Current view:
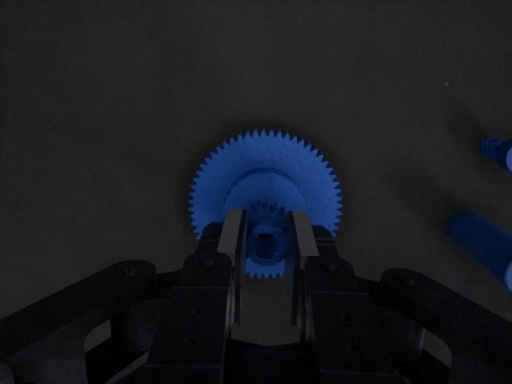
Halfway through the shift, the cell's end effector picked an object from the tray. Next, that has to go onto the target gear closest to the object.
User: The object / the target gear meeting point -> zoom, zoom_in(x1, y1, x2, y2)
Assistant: zoom_in(170, 140, 340, 310)
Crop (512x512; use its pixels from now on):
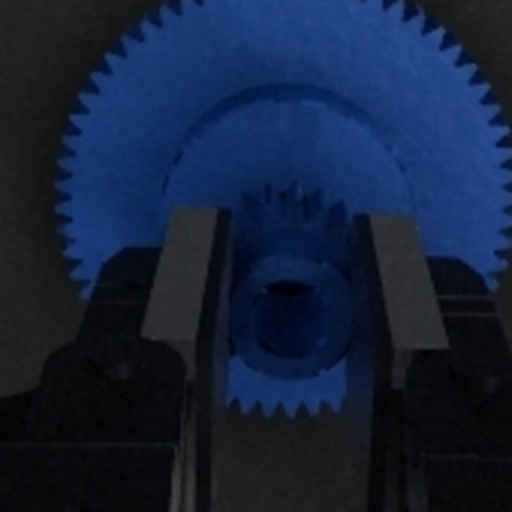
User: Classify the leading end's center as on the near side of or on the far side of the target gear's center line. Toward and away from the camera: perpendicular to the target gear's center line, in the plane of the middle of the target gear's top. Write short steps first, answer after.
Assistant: Leading end at (287,264), target gear at (286,226)
Gap along the axis ≈ 1.5 mm
Pushed straight on, it lands at (287,260)
Its miss has a component of 34.0 px to the far side
Scale that way ≈ 7.56 px/mm
Offset = 34.0 / 7.56 = 4.5 mm
Answer: Far side
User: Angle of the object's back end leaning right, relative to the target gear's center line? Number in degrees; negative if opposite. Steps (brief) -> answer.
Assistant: Leading end at (287,264)
20 mm back along its center line: (290,318)
If it were straight, that would be at (289,322)
The difference has a component of 1.5 px right
At about 8.97 px/mm, that's 1.5 / 8.97 = 0.2 mm
Its back end leans asin(0.2 / 20) = 1° that way, so its leading end points left
Answer: 1
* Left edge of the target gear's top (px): (155,229)
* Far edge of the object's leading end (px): (289,346)
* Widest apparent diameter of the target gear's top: 261 px
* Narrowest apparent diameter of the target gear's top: 248 px
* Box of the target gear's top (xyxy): [157, 99, 415, 349]
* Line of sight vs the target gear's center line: 17 degrees
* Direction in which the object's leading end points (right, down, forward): [0.00, -0.23, 0.97]
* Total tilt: 1 degree
